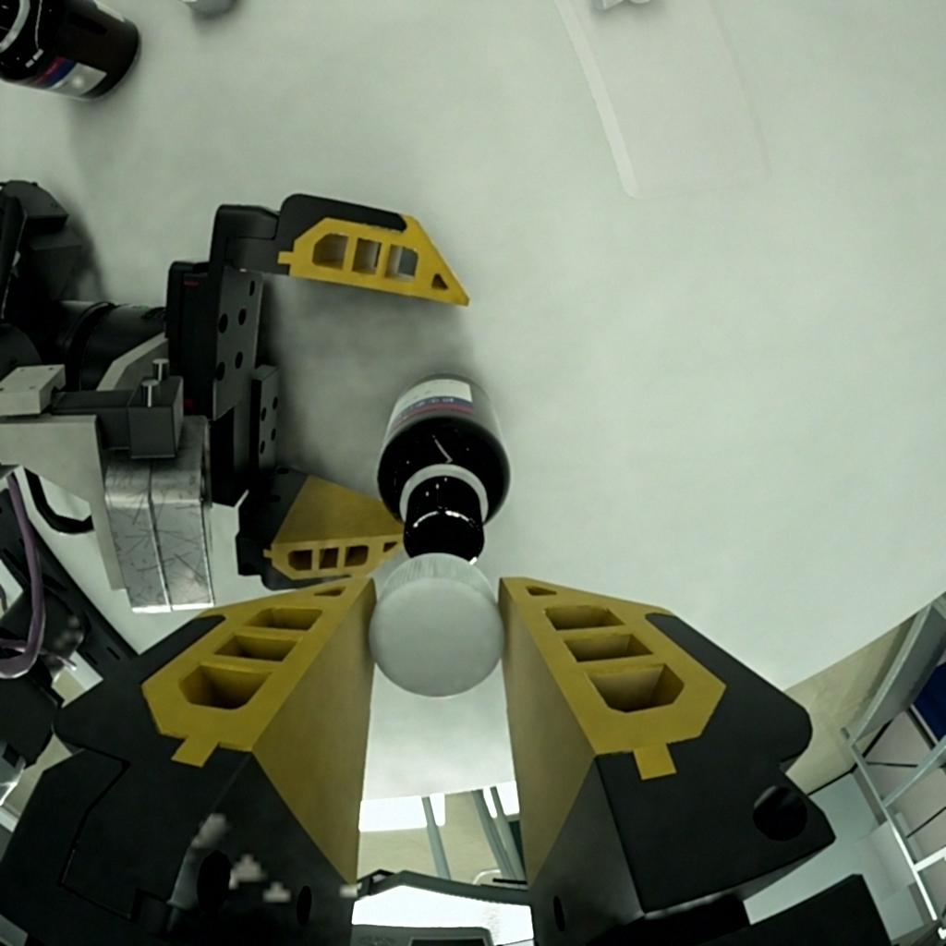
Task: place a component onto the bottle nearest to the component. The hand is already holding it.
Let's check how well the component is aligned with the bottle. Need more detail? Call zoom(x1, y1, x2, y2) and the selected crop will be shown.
zoom(290, 490, 550, 750)
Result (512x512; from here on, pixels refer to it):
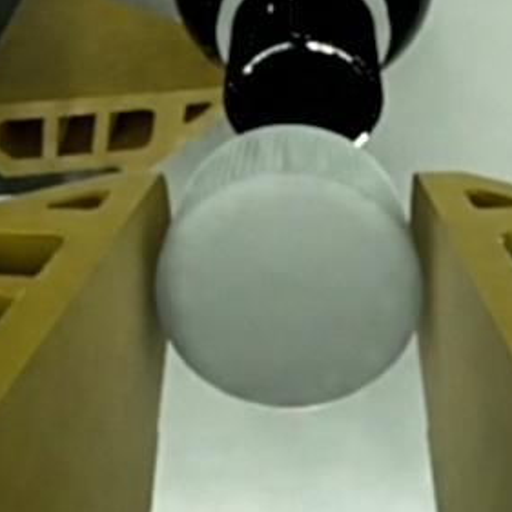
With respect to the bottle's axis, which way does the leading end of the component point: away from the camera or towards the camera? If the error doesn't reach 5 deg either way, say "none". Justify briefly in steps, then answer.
Leading end at [290, 235]
10 mm back along its center line: [289, 266]
If it were straight, that would be at [289, 296]
The difference has a component of 24.7 px towards the camera
At about 6.08 px/mm, that's 24.7 / 6.08 = 4.1 mm
Its back end leans asin(4.1 / 10) = 24° that way, so its leading end points away from the camera
Final answer: Away
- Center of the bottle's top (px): [303, 101]
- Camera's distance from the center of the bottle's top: 13.2 cm
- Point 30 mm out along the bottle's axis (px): [304, 249]
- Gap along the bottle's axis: 27.6 mm
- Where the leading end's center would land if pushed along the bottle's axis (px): [292, 101]
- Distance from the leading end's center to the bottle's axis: 1.6 mm
